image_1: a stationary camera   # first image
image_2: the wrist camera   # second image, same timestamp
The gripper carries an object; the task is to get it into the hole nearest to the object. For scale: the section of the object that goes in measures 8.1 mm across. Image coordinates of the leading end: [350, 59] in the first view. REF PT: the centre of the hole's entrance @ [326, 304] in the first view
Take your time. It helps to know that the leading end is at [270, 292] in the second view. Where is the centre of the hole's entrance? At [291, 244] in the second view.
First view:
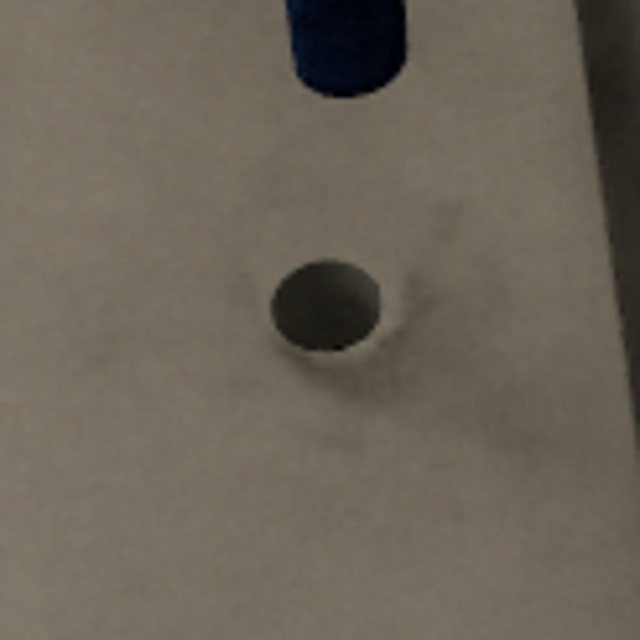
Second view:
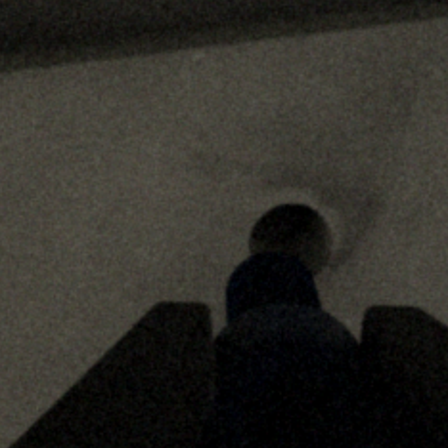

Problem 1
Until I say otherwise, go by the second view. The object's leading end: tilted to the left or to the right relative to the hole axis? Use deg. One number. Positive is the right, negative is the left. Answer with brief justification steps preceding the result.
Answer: Leading end at [270, 292]
20 mm back along its center line: [283, 378]
If it were straight, that would be at [298, 380]
The difference has a component of 13.3 px to the left
At about 13.03 px/mm, that's 13.3 / 13.03 = 1.0 mm
Its rear end leans asin(1.0 / 20) = 3° that way, so its leading end points to the right
=> 3
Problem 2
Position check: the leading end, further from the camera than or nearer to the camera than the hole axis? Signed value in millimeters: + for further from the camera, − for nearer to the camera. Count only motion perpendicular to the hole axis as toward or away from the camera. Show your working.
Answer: The second view: leading end at [270, 292], hole at [291, 244]
The first view: leading end at [350, 59], hole at [326, 304]
Let g be the gap along the axis, d the offset away from the second view's camera, and s the offset to the right in the second view
s ≈ -3.5 mm
In the second view it looks 3.4 mm out along the axis: 0.33 g + 0.94 d + 0.03 s = 3.4
In the first view it looks 17.5 mm out along the axis: 0.55 g - 0.08 d - 0.83 s = 17.5
Solving: g = 25.8 mm, d = -5.3 mm
=> -5.3
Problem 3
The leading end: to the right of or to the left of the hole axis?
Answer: Left
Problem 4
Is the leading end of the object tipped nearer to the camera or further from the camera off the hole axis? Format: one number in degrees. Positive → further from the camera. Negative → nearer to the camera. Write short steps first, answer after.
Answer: If it were straight, the object would be seen about 21° from end-on
It's seen about 19° from end-on
Its rear end leans 21 - 19 = 2° nearer to the camera, so its leading end points further from the camera
=> 2
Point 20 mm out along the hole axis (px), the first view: [299, 160]
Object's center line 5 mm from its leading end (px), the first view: [345, 10]
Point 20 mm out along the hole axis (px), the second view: [317, 308]
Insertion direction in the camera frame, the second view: [-0.09, -0.22, 0.97]
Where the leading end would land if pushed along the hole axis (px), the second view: [244, 211]
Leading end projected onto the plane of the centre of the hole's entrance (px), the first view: [377, 255]
